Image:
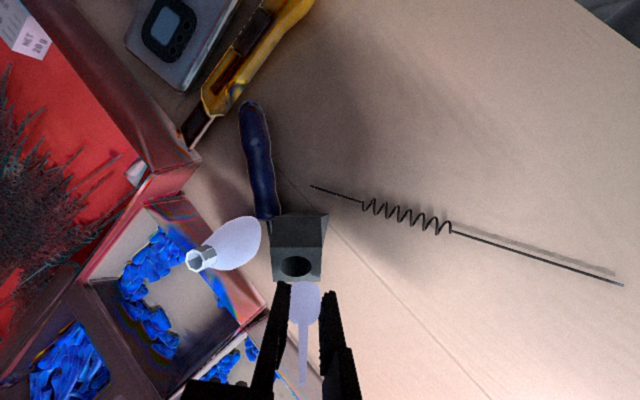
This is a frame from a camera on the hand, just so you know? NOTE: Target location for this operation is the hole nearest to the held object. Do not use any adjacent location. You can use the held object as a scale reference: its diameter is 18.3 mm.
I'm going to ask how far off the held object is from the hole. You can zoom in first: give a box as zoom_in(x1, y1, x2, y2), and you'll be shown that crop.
zoom_in(210, 160, 450, 400)
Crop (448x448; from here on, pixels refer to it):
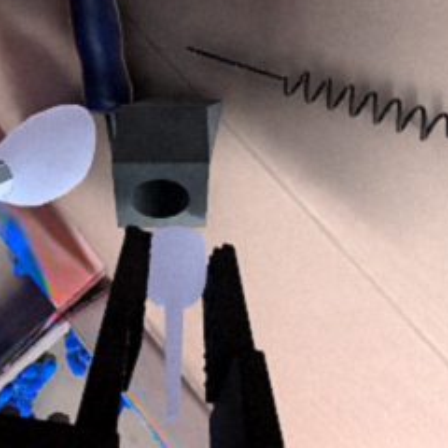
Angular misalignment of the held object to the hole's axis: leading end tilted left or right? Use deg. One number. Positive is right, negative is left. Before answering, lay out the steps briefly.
Leading end at (175, 245)
30 mm back along its center line: (173, 349)
If it were straight, that would be at (173, 351)
The difference has a component of 0.1 px left
At about 4.12 px/mm, that's 0.1 / 4.12 = 0.0 mm
Its tail end leans asin(0.0 / 30) = 0° that way
Final answer: 0
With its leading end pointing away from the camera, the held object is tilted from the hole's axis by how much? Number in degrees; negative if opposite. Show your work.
If it were straight, the held object would be seen about 55° from end-on
It's seen about 53° from end-on
Its tail end leans 55 - 53 = 2° closer to the camera, so its leading end points farther from the camera
Final answer: 2
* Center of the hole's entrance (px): (160, 199)
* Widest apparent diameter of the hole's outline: 60 px
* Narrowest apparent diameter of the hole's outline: 39 px
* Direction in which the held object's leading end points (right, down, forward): [-0.03, -0.58, 0.82]
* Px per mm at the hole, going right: 3.1
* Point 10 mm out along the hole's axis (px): (159, 225)
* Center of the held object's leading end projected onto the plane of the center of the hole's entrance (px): (175, 195)
